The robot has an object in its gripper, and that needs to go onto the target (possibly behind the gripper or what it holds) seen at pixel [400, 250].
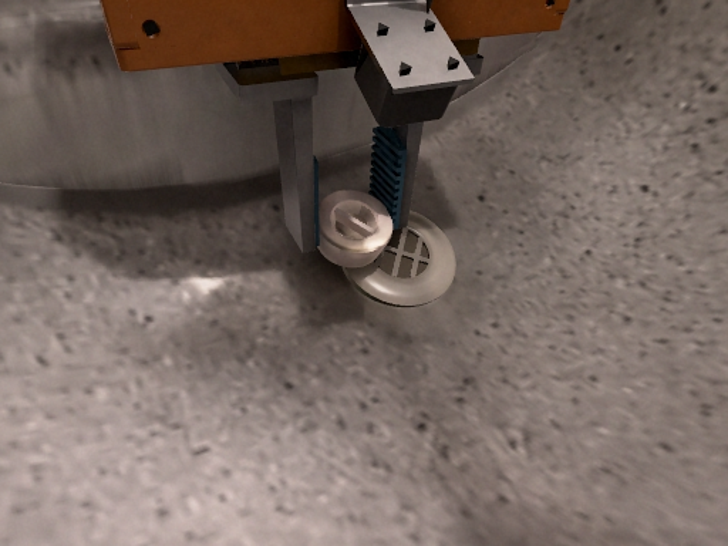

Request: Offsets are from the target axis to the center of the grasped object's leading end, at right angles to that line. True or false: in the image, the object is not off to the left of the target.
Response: False

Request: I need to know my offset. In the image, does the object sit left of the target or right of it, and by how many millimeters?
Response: Left of it, 25 mm

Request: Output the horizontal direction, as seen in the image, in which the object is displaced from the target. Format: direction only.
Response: left
